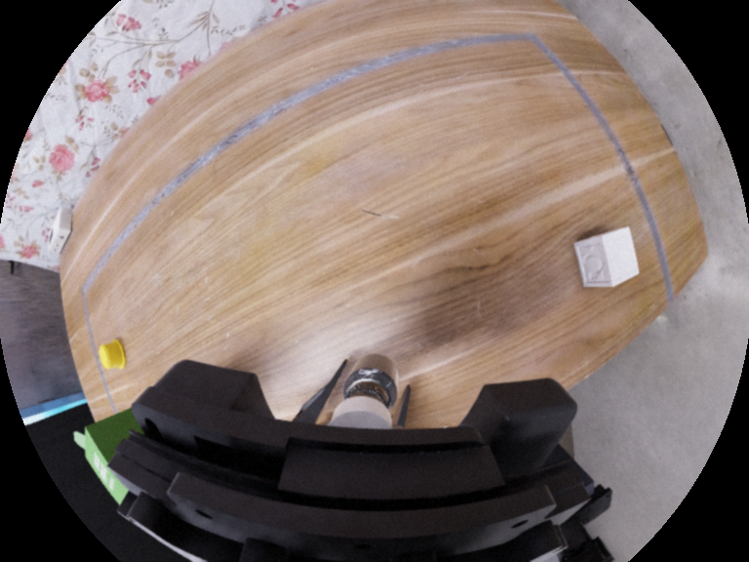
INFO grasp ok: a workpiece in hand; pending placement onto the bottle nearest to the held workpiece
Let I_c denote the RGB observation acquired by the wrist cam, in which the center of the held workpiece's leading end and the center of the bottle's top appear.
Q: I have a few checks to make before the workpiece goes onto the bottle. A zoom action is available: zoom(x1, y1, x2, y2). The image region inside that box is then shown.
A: zoom(320, 350, 440, 470)
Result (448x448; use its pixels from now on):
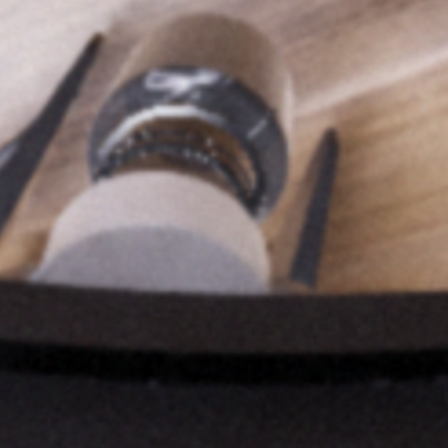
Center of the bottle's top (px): [168, 218]
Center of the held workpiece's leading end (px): [157, 266]
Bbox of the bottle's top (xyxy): [87, 143, 251, 287]
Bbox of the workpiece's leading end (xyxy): [48, 170, 268, 352]
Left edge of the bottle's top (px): [88, 193]
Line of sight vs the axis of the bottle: 28°
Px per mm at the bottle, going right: 5.0
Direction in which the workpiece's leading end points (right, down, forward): [0.01, 0.00, 1.00]
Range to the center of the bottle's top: 20.1 cm
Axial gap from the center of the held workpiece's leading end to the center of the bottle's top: 30 mm
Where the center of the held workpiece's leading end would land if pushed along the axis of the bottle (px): [179, 193]
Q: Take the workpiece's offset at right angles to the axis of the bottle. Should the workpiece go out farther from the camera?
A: Yes
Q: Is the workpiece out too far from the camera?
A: No
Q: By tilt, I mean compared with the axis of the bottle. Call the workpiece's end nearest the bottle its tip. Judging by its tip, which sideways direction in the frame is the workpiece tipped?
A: Left
